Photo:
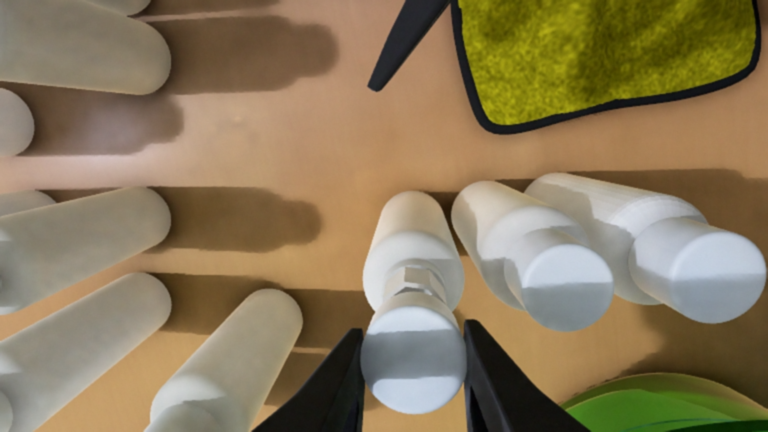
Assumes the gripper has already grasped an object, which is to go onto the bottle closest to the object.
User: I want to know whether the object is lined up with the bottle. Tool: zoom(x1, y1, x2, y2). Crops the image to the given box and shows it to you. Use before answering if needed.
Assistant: zoom(330, 232, 530, 432)
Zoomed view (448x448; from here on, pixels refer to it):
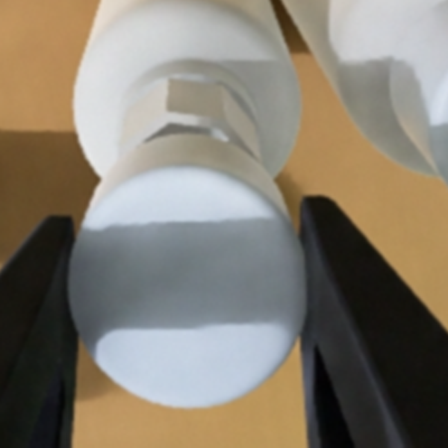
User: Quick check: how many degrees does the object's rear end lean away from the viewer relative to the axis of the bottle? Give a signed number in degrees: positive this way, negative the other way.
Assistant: -13
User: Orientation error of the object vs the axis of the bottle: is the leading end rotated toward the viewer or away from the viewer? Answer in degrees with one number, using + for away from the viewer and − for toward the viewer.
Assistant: 13
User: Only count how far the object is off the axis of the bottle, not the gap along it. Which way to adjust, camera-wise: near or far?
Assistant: Near.
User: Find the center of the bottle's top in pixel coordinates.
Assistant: [187, 183]
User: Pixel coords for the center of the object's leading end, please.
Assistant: [187, 235]
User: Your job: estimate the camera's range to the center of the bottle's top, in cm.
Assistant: 13.8 cm
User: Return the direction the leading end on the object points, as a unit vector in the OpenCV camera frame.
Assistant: [0.07, 0.03, 1.00]
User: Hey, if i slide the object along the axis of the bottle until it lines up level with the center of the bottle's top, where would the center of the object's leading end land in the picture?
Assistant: [187, 205]
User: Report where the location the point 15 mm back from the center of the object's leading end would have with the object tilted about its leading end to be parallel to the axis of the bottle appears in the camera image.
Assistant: [188, 298]
